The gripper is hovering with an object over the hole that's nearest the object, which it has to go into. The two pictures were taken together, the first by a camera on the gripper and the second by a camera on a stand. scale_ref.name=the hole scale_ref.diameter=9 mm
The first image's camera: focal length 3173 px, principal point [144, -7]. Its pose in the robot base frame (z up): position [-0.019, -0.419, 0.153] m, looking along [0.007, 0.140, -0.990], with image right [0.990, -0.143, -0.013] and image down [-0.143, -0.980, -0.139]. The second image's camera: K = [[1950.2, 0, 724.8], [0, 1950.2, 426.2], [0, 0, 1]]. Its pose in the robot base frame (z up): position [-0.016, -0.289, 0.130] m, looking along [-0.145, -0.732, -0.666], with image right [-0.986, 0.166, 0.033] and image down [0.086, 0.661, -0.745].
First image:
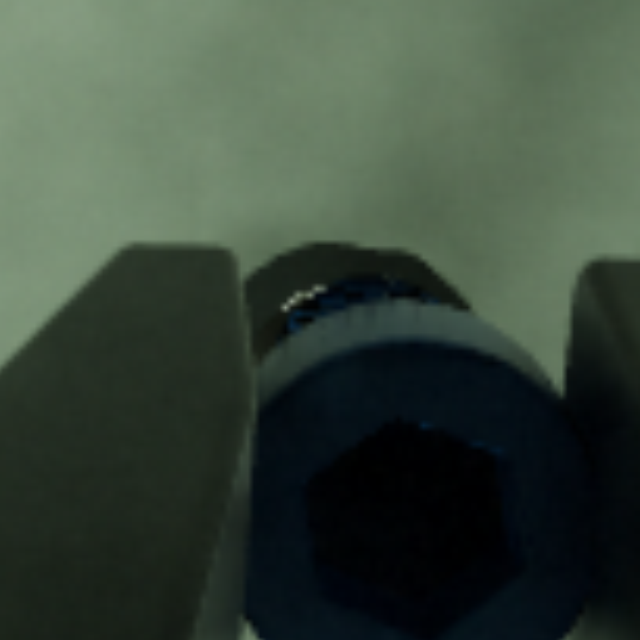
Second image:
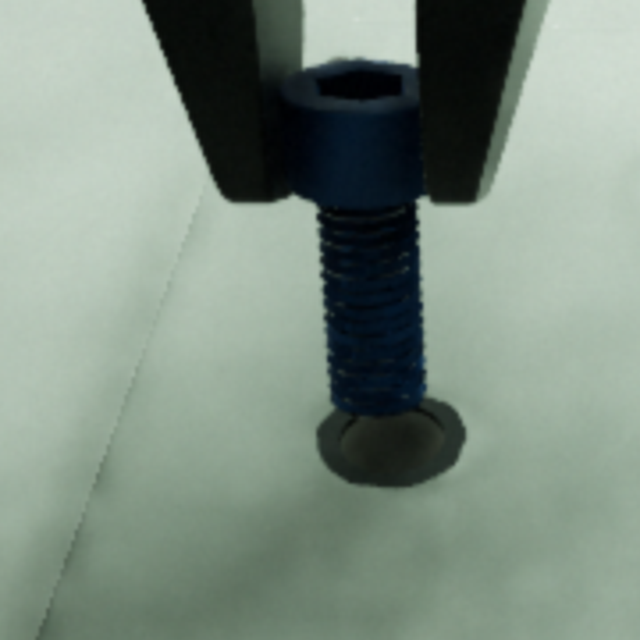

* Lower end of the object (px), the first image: [369, 368]
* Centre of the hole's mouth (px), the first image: [348, 388]
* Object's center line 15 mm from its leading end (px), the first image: [390, 444]
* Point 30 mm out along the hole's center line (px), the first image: [393, 375]
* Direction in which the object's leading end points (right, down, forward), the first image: [0.02, -0.07, 1.00]
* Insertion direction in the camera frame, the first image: [0.01, 0.14, 0.99]
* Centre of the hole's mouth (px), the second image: [391, 437]
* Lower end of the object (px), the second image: [378, 398]
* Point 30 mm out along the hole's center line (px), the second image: [360, 149]
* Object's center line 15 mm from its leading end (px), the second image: [369, 237]
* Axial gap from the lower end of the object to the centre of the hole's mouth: 5 mm
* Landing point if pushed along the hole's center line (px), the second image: [383, 443]
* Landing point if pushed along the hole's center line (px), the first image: [362, 371]
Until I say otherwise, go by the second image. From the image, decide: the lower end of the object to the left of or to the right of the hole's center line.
Left
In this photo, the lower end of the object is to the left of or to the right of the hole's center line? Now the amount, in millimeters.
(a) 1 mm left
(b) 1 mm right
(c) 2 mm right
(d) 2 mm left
a
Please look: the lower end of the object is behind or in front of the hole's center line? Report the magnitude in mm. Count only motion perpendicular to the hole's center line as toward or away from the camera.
1 mm in front
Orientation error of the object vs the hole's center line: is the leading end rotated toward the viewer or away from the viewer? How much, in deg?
12 degrees toward
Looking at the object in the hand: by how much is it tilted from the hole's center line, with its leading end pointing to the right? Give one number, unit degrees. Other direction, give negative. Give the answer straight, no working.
-3
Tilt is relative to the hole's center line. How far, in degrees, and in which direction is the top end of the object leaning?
3° to the right
